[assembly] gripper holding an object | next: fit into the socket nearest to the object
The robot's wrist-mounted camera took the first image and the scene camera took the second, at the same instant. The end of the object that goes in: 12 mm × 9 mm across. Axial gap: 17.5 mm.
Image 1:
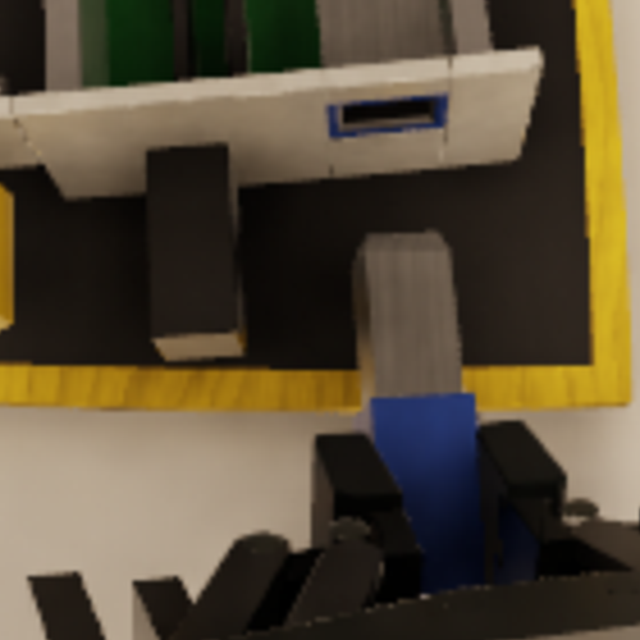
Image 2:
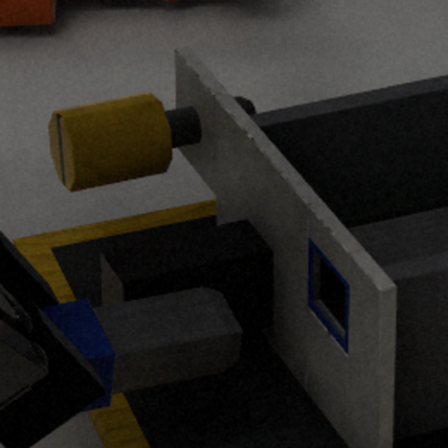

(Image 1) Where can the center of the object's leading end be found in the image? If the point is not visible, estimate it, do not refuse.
(397, 240)

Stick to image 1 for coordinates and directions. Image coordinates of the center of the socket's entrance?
(387, 117)

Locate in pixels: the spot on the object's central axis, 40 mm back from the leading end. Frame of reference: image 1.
(422, 530)

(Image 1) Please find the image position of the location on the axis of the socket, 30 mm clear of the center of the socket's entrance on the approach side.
(406, 326)

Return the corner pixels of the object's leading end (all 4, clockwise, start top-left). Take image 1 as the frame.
(364, 232), (443, 229), (429, 248), (353, 251)

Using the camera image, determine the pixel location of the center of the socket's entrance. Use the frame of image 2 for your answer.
(327, 295)

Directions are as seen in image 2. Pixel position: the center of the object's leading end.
(229, 325)

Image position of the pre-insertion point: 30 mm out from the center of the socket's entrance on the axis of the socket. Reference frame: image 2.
(159, 332)

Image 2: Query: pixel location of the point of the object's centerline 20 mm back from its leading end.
(116, 348)

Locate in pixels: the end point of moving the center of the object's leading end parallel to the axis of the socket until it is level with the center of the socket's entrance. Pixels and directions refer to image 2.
(326, 303)

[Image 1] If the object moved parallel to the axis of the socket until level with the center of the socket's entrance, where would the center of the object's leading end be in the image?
(386, 121)

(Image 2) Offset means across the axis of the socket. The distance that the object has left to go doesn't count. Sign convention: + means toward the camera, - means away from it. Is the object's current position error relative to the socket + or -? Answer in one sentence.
The error is -.

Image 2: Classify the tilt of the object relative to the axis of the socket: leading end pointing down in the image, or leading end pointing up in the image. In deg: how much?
Down, 1 degree

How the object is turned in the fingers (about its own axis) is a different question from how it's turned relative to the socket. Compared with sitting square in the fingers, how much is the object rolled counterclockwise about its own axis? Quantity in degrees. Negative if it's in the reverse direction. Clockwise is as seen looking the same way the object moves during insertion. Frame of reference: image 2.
-2

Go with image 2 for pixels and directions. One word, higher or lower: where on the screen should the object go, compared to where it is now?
higher

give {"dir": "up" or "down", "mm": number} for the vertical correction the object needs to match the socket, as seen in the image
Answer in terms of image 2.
{"dir": "up", "mm": 1}

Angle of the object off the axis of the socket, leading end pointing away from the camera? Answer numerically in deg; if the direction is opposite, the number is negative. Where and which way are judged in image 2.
1

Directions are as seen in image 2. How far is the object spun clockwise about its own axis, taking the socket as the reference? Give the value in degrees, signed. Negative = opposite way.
12
